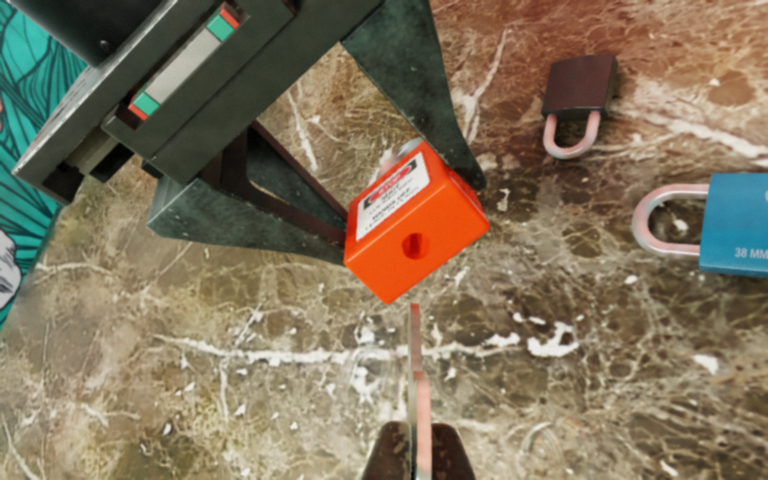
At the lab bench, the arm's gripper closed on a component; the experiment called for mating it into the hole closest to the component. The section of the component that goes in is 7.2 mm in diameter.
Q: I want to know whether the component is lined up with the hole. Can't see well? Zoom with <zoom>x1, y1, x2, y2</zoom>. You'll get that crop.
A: <zoom>300, 210, 530, 440</zoom>
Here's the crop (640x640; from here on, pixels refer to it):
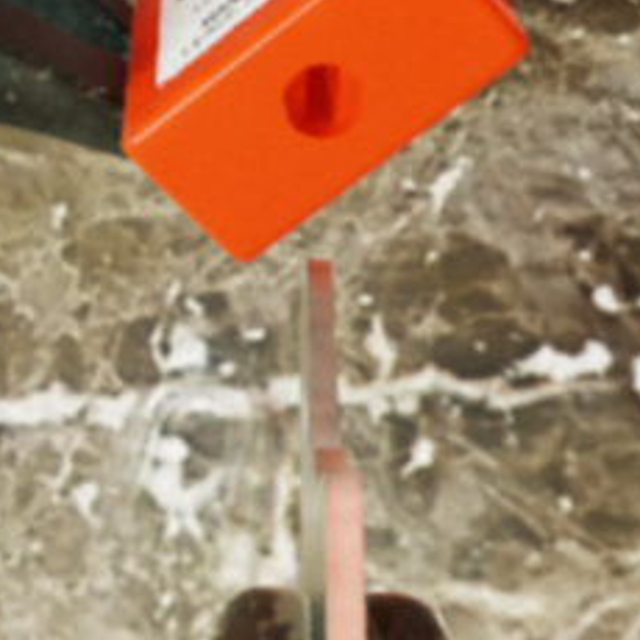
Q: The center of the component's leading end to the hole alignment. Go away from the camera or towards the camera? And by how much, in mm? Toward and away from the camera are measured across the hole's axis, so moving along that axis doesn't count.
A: 2 mm towards
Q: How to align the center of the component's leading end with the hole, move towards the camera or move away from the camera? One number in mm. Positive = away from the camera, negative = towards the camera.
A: -2
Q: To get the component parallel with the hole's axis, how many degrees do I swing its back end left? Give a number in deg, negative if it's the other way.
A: -3.3
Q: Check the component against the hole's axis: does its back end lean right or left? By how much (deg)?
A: 3.3 deg left
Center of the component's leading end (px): [315, 277]
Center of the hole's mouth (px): [323, 101]
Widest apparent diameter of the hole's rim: 83 px
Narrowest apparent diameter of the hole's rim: 74 px
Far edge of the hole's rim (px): [328, 137]
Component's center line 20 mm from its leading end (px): [319, 427]
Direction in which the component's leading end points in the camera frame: [0.03, -0.44, 0.90]
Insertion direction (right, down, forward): [-0.02, -0.43, 0.90]
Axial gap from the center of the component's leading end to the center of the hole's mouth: 29 mm
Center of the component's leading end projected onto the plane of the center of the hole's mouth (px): [294, 124]
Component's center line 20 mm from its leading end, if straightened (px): [334, 426]
